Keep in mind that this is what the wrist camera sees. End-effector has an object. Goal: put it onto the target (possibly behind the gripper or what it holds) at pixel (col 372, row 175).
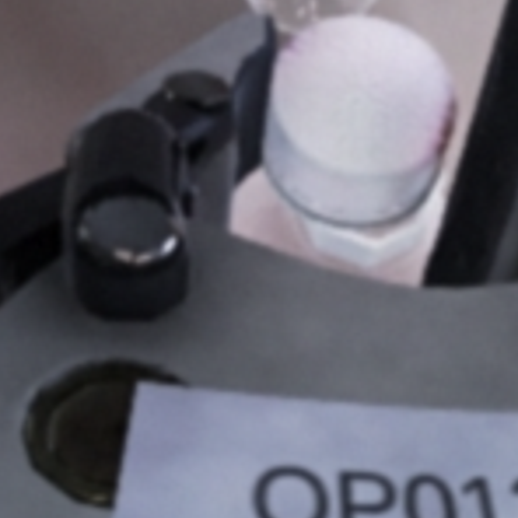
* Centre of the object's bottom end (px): [351, 146]
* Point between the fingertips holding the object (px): [365, 68]
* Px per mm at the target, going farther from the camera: 5.1
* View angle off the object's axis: 29°
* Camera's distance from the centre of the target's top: 15.8 cm
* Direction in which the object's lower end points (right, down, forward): [-0.13, 0.46, 0.88]
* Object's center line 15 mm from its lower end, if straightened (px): [360, 115]
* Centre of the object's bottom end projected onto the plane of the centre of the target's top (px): [349, 153]
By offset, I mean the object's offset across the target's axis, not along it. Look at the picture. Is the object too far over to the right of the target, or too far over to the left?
left
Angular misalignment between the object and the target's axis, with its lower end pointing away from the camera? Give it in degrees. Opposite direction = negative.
-8
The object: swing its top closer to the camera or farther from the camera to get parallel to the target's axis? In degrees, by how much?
Closer, 8°
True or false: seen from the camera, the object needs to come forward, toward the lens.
True
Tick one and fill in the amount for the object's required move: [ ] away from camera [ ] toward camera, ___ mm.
Toward camera, 2.6 mm
